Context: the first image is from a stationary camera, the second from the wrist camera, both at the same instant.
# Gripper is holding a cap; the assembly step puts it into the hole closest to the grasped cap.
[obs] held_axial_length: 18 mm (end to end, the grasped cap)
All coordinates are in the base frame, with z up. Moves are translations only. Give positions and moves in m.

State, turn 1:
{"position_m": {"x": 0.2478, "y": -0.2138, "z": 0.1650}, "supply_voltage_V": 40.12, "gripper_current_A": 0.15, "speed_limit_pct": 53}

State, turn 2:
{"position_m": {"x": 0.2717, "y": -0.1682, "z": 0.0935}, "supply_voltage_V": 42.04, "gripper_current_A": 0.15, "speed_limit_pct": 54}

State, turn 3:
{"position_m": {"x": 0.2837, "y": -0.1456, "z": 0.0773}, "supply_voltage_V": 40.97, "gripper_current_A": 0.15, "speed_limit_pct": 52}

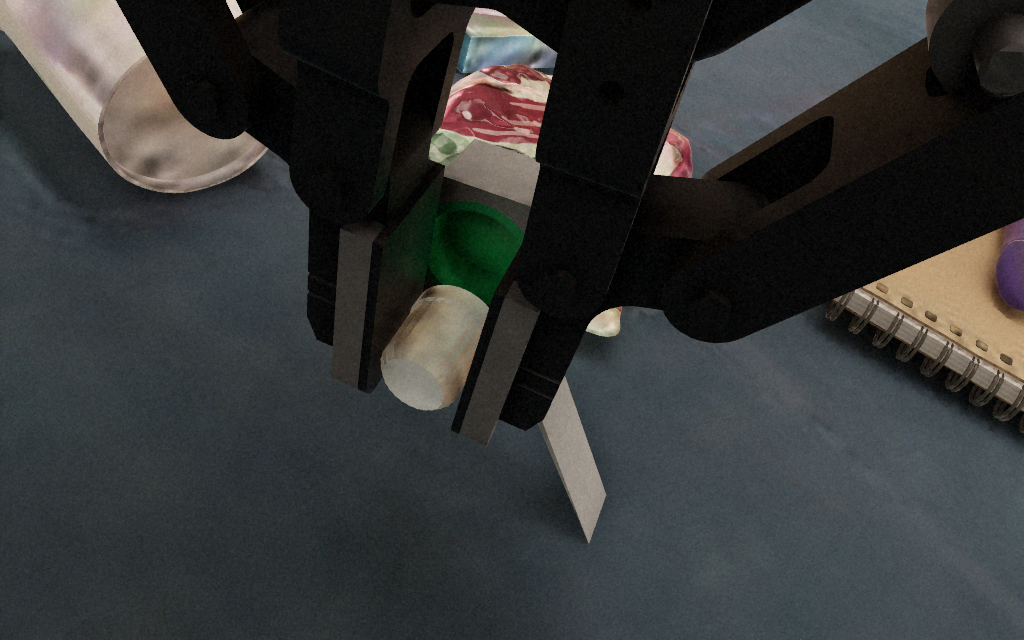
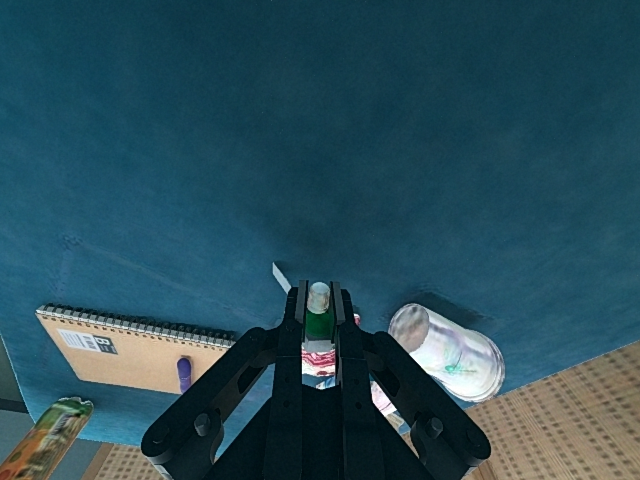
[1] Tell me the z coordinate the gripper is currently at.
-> 0.0773
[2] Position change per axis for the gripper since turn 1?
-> {"x": 0.0359, "y": 0.0682, "z": -0.0877}
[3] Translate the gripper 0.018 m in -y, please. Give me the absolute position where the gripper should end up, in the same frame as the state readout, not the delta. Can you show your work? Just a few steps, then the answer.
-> Now at {"x": 0.2837, "y": -0.1456, "z": 0.0773}
Move by {"x": 0.0000, "y": -0.0180, "z": 0.0000}
x: 0.2837 + 0.0000 = 0.2837
y: -0.1456 - 0.0180 = -0.1636
z: 0.0773 + 0.0000 = 0.0773
=> {"x": 0.2837, "y": -0.1636, "z": 0.0773}
